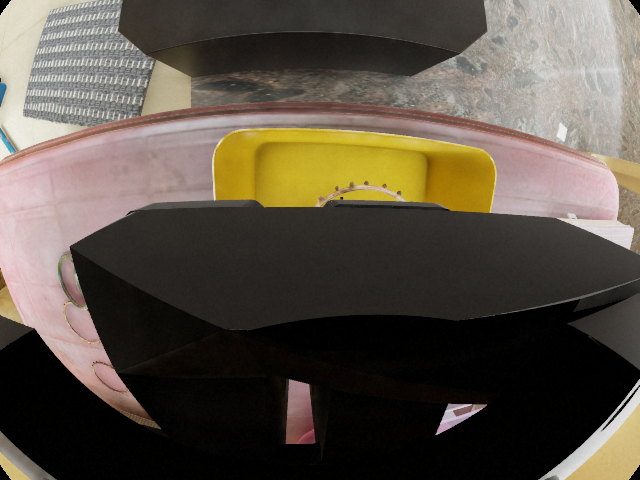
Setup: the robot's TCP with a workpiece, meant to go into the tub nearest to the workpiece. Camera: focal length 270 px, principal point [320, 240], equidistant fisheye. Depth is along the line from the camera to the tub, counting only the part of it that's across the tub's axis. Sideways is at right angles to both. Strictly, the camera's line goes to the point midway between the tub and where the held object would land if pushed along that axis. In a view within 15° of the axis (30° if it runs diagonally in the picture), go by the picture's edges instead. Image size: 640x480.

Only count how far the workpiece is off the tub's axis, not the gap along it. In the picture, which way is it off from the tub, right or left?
left
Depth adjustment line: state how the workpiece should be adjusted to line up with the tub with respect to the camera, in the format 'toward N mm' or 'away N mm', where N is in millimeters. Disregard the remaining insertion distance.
toward 3.5 mm
